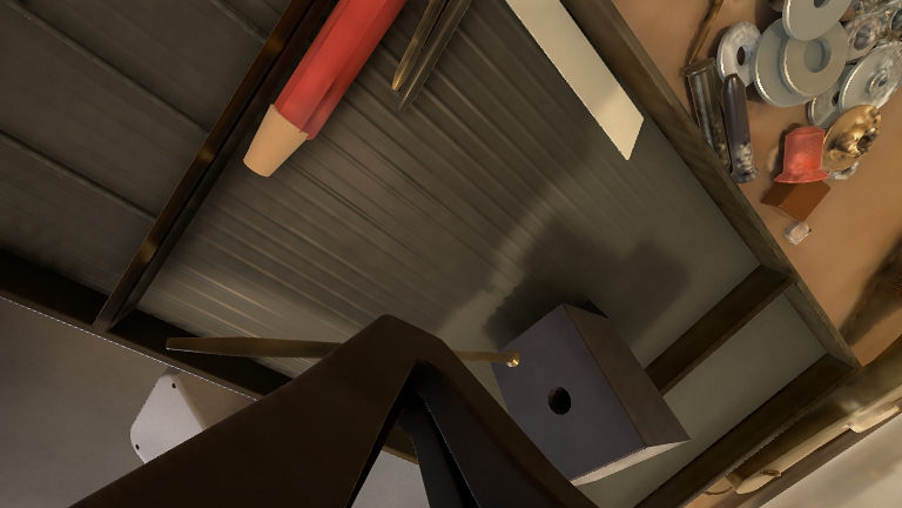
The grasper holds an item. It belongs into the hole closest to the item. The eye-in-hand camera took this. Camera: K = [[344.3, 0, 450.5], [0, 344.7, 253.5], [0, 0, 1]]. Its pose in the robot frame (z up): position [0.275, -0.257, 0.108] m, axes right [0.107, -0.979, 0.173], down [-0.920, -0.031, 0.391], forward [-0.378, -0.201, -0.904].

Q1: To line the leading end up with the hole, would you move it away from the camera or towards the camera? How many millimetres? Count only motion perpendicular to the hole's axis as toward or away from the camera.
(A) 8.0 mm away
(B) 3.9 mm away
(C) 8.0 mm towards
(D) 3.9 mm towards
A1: C

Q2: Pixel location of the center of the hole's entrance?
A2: (559, 400)

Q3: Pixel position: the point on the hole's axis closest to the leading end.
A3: (537, 399)

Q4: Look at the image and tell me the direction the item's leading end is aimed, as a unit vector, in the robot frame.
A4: [-0.43, -0.78, -0.45]

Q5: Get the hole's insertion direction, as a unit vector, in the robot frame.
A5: [-0.41, -0.86, -0.32]

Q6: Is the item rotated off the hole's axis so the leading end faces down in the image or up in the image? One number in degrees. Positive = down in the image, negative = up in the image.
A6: -4

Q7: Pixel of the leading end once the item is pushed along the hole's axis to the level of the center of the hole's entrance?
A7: (534, 361)

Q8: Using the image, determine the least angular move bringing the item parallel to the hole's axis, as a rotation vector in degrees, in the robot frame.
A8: [-8, 3, 3]

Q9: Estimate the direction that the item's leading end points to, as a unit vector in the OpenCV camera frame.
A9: [0.64, 0.24, 0.73]

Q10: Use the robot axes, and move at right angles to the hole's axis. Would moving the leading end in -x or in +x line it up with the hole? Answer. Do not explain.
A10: -x

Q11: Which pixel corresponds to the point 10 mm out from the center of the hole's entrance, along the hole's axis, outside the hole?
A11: (537, 399)

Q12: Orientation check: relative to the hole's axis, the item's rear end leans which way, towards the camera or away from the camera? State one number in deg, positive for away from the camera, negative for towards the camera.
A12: -8
